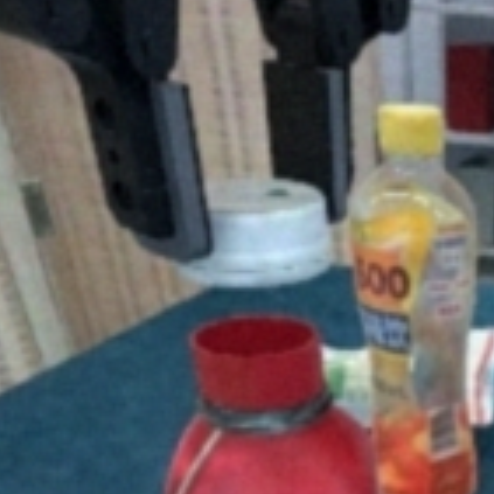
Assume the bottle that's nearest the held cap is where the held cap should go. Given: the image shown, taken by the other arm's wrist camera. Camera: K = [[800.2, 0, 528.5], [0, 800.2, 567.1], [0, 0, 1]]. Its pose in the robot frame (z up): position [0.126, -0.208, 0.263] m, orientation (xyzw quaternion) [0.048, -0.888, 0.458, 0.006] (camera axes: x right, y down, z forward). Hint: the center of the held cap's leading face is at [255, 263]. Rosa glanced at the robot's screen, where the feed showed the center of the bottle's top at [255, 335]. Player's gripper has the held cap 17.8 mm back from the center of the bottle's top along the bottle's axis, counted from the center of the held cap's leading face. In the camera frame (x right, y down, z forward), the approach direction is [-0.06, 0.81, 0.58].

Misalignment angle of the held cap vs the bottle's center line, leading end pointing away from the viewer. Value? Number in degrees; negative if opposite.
1

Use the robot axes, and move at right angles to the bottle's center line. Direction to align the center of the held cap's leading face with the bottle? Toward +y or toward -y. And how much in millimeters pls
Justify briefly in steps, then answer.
Move to the right ≈ -2.6 mm, along [-0.92, -0.38, 0.00]
Move away from the viewer ≈ -5.3 mm, along [0.38, -0.92, 0.00]
y: -2.6 × -0.38 + -5.3 × -0.92 = 5.9 mm
=> +y, 5.9 mm

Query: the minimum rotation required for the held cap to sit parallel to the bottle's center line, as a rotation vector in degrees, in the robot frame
[1, -1, 0]

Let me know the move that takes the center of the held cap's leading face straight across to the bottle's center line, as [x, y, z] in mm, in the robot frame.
[0.4, 5.9, 0.0]

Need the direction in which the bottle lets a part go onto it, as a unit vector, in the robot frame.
[0.00, 0.00, -1.00]

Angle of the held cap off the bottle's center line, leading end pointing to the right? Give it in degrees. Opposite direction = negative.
1
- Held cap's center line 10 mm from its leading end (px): [249, 224]
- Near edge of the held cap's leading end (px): [258, 287]
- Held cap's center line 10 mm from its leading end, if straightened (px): [249, 224]
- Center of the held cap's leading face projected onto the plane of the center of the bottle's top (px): [264, 328]
